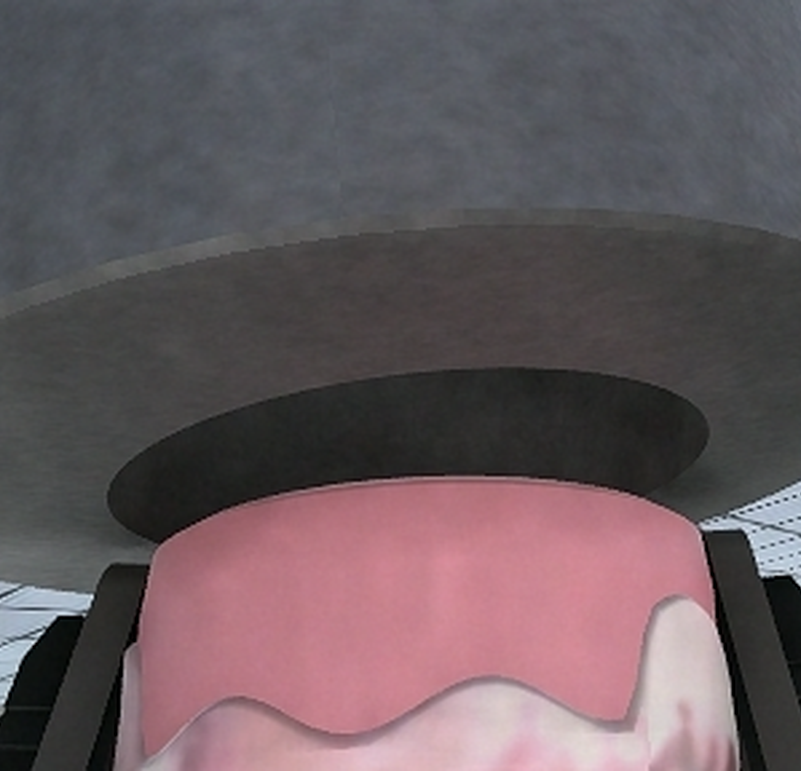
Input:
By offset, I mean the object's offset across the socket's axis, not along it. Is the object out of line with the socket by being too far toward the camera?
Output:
No
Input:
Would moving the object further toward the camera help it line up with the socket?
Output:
Yes
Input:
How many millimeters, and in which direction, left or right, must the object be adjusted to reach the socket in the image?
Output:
0.7 mm, left
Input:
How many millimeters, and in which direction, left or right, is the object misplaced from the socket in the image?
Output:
0.7 mm, right
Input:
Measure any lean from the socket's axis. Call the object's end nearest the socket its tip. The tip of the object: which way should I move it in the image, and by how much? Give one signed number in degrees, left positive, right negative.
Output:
5°
